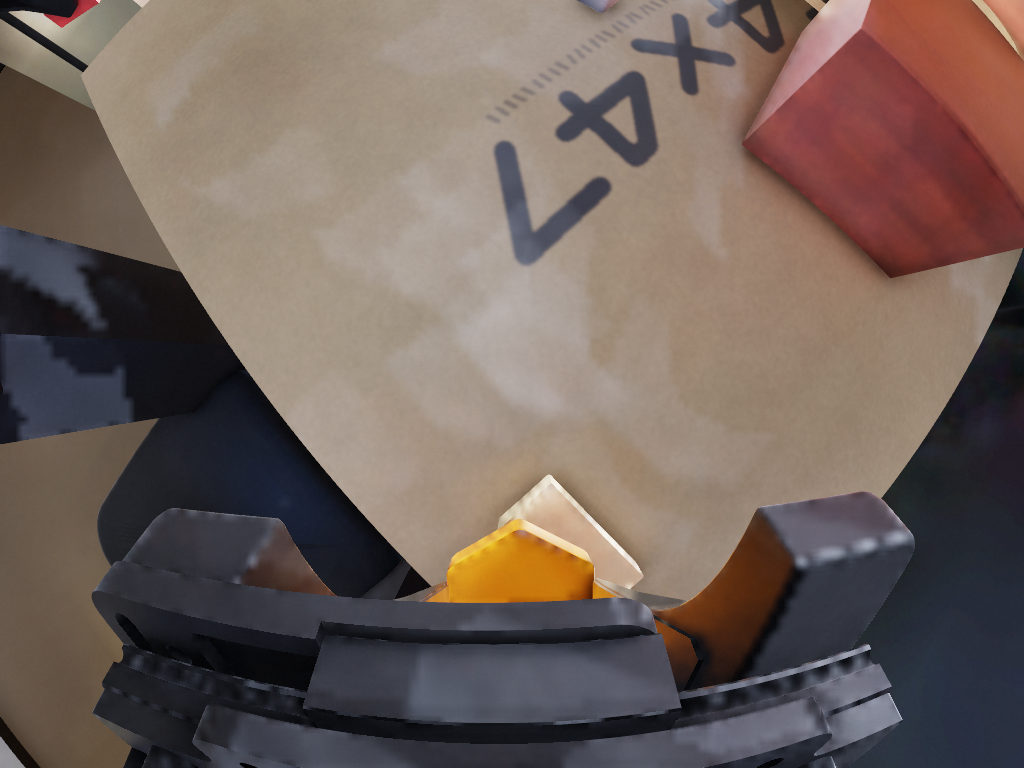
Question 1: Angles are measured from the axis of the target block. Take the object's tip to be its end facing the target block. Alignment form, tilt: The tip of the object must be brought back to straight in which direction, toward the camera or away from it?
The tip must be brought back 5.4° toward the camera.

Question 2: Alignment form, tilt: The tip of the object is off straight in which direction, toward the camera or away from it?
The tip is off straight by 5.4° away from the camera.

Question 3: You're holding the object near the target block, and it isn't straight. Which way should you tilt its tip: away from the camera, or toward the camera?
toward

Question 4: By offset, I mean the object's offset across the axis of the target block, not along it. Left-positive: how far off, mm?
21.4 mm

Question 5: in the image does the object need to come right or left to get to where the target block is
right

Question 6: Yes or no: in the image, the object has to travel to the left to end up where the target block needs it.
No
